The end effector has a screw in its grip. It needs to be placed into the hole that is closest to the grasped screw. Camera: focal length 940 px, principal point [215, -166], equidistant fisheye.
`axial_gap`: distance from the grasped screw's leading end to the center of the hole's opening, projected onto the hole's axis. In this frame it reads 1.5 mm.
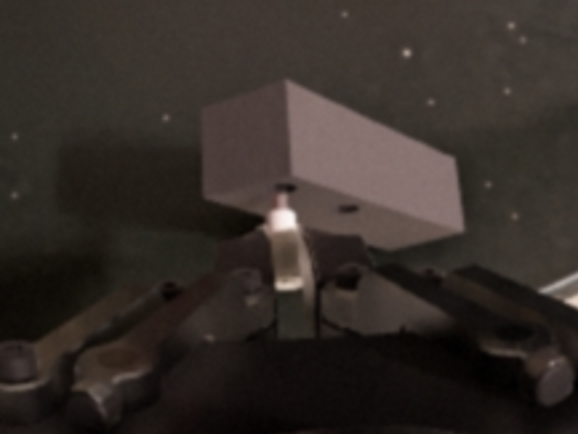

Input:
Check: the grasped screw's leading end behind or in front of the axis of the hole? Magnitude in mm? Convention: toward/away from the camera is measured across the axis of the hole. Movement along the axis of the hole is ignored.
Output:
Can't tell exactly from this view: probably between 1 mm in front and 9 mm behind. I'd look again from closer, or from another side.
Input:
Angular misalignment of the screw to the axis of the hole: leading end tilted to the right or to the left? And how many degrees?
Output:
0 deg
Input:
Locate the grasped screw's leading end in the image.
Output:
[279, 195]
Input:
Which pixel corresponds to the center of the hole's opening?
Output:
[280, 189]
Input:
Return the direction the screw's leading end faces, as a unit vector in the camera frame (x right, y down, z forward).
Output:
[-0.02, -0.70, 0.72]
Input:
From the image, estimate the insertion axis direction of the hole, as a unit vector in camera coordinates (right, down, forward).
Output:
[-0.02, -0.78, 0.62]
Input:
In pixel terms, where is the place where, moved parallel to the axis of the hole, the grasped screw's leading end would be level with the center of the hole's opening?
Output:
[279, 189]
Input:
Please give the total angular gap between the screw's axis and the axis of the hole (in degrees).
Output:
7 deg
